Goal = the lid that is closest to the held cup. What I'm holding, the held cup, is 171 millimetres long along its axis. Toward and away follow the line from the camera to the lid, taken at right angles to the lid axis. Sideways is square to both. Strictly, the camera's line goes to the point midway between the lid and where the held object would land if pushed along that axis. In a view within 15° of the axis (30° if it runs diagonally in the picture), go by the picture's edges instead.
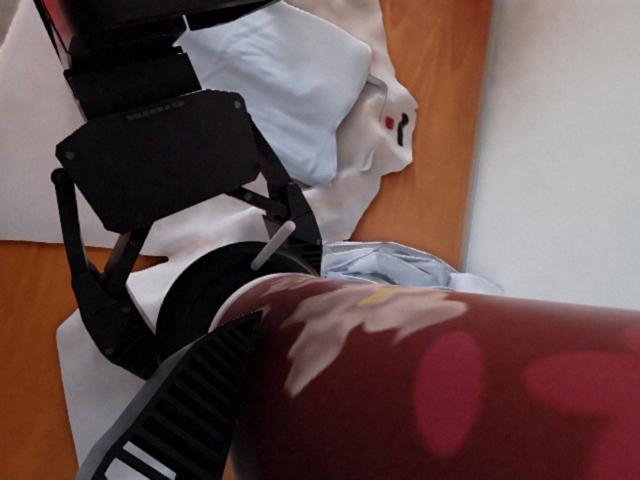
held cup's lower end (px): (280, 347)
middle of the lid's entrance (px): (258, 333)
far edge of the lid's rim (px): (315, 365)
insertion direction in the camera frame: [-0.40, 0.09, 0.91]
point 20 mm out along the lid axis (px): (269, 340)
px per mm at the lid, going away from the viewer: 2.0
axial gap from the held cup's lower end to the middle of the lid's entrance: 24 mm
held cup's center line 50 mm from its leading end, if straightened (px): (330, 375)
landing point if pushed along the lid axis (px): (265, 338)
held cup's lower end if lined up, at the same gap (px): (272, 341)
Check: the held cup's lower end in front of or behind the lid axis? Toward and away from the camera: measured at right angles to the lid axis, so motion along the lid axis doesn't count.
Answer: behind
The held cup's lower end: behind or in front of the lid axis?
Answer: behind
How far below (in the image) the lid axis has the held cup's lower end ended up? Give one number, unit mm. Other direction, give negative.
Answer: +1
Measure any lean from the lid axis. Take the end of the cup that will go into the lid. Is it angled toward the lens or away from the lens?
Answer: Toward the lens
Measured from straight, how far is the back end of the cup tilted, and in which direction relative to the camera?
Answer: 5°, away from the camera
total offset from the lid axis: 4 mm
